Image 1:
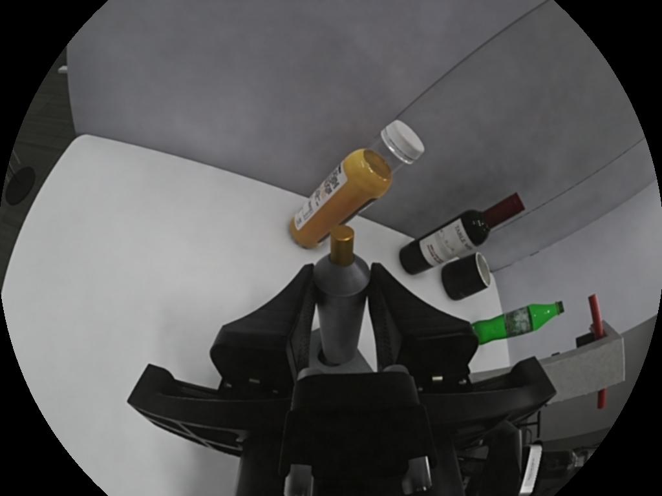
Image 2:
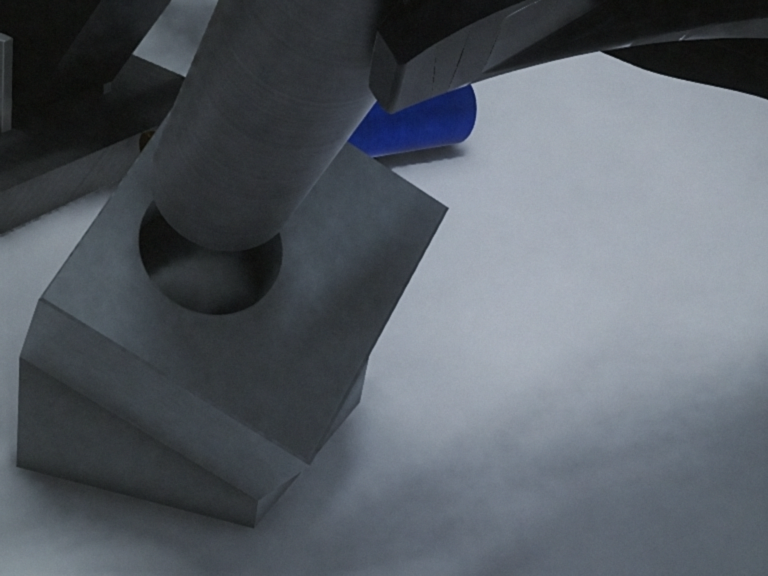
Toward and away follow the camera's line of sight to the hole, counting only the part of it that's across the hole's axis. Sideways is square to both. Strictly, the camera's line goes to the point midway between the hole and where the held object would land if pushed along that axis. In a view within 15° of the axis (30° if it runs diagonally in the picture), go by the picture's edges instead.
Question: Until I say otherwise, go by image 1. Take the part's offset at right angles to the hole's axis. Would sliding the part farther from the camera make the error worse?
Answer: No

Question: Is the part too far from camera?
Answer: No

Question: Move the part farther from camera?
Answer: Yes

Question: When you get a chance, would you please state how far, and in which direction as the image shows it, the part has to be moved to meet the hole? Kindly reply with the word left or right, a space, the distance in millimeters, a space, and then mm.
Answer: left 7 mm

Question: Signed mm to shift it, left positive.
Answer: 7 mm
